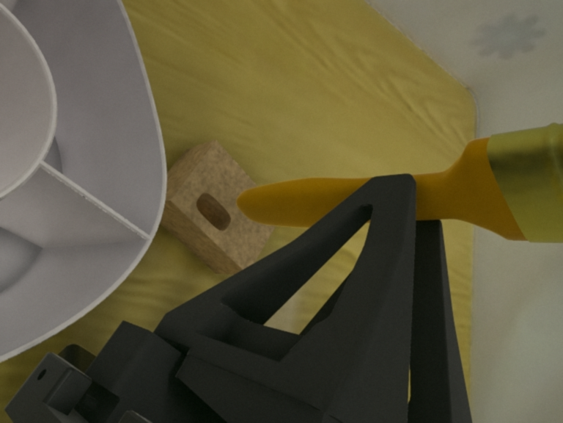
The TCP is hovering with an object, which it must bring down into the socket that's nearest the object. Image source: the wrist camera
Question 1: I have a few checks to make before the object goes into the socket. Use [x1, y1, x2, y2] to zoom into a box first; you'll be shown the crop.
[160, 110, 390, 340]
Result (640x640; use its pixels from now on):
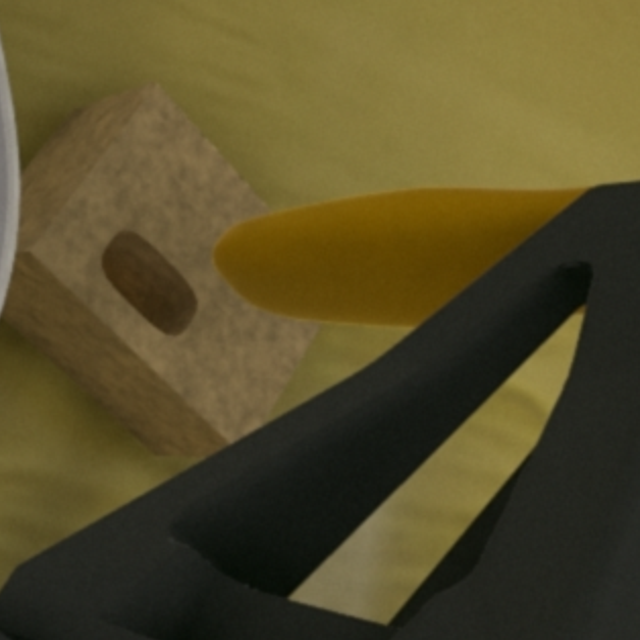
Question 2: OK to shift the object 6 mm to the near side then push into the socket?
Not yet. That move goes the wrong way. Swing the object's back end 2.9° toward the top of the picture, pivoting on its leading end. Move the object 6 mm to the far side. Then slide it straight in.
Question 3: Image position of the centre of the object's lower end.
[232, 271]
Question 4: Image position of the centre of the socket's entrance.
[150, 283]
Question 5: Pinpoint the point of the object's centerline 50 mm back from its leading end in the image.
[462, 258]
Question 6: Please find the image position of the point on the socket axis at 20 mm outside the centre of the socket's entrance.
[216, 274]
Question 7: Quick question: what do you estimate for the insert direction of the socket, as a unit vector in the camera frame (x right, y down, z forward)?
[-0.67, 0.08, 0.73]
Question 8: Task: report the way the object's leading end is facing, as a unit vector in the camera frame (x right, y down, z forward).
[-0.67, 0.03, 0.74]
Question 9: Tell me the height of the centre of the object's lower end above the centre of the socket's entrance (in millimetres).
33 mm
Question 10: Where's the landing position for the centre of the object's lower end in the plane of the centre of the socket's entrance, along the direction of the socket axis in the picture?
[121, 288]
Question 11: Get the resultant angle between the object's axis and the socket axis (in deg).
3.1°
